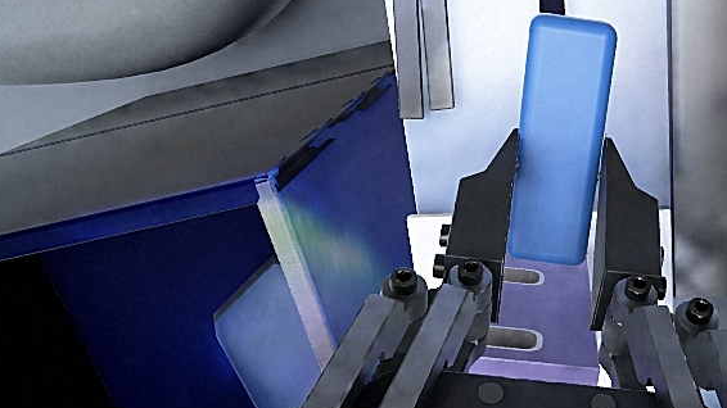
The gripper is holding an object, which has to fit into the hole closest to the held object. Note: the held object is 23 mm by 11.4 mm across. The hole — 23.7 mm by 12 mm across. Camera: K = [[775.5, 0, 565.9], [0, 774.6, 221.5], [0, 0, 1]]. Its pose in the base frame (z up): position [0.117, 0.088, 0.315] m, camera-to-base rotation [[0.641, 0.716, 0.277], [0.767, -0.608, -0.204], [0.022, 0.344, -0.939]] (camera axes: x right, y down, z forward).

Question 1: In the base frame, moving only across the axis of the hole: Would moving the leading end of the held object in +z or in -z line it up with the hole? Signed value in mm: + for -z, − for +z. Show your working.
Move right ≈ -11.3 mm, along [0.73, 0.68, 0.02]
Move away from the camera ≈ 9.4 mm, along [0.01, 0.01, -1.00]
z: -11.3 × 0.02 + 9.4 × -1.0 = -9.6 mm
Final answer: 9.6
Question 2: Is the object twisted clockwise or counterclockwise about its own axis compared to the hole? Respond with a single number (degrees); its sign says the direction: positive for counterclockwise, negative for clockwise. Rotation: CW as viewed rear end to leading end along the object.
1
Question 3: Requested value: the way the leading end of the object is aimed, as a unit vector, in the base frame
[0.68, -0.73, 0.01]
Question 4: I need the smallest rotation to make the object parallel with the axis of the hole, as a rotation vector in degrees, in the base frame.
[0, 0, 0]
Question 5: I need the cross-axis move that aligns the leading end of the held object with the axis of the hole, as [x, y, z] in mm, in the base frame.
[-8.1, -7.6, -9.6]
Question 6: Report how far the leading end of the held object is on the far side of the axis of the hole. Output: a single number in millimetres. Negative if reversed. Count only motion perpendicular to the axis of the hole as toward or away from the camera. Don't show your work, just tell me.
-9.4
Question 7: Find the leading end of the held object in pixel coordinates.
[545, 259]
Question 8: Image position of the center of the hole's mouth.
[498, 336]
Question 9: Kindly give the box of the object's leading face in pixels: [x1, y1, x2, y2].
[508, 251, 582, 269]
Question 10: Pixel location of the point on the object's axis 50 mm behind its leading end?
[567, 86]
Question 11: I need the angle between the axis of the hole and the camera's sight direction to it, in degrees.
61°
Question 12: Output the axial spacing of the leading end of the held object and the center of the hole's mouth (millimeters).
31.6 mm
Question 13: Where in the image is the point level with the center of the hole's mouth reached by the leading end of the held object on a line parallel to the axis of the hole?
[533, 355]
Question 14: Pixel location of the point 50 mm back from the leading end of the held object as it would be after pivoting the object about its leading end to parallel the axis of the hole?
[566, 87]
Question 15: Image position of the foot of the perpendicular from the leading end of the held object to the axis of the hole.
[508, 243]
